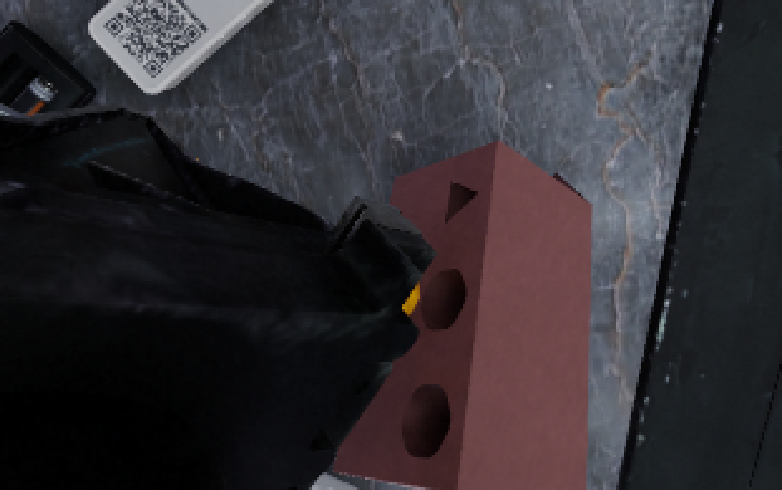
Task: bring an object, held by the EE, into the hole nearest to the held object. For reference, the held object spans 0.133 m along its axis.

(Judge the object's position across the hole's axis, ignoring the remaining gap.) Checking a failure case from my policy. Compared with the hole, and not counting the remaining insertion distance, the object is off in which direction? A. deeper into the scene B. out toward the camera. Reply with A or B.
A

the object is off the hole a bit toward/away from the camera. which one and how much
away, 6.4 mm

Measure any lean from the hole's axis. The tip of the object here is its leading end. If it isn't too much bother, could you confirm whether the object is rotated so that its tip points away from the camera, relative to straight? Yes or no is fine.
No

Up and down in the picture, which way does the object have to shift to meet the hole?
Up

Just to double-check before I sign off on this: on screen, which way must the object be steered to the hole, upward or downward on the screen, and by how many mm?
Upward, 4.1 mm

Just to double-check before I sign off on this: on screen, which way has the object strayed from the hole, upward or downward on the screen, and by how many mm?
Downward, 4.1 mm
